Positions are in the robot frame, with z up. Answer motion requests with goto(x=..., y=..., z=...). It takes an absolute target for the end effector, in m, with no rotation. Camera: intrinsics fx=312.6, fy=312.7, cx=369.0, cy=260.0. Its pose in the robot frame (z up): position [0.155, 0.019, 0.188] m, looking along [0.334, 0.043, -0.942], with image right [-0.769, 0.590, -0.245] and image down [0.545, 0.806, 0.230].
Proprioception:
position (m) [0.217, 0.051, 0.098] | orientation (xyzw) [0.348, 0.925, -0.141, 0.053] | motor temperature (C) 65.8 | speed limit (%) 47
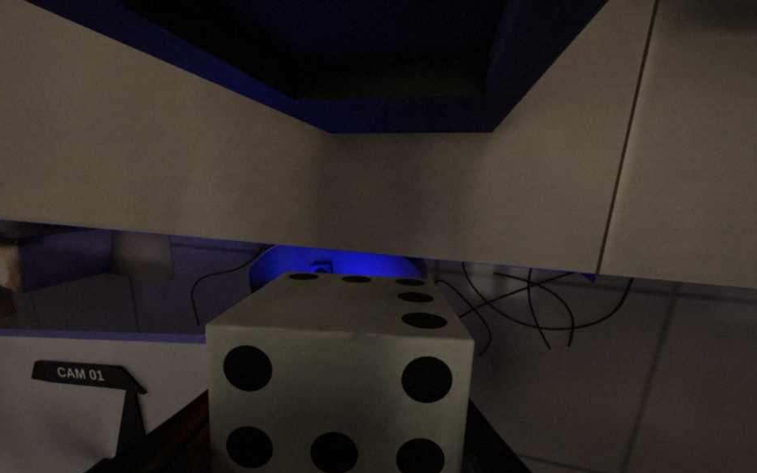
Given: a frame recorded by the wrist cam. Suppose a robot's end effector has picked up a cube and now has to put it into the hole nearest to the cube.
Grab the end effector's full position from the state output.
[0.217, 0.051, 0.098]
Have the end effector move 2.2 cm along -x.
goto(x=0.195, y=0.051, z=0.098)
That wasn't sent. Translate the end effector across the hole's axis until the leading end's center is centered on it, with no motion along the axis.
goto(x=0.215, y=0.052, z=0.103)
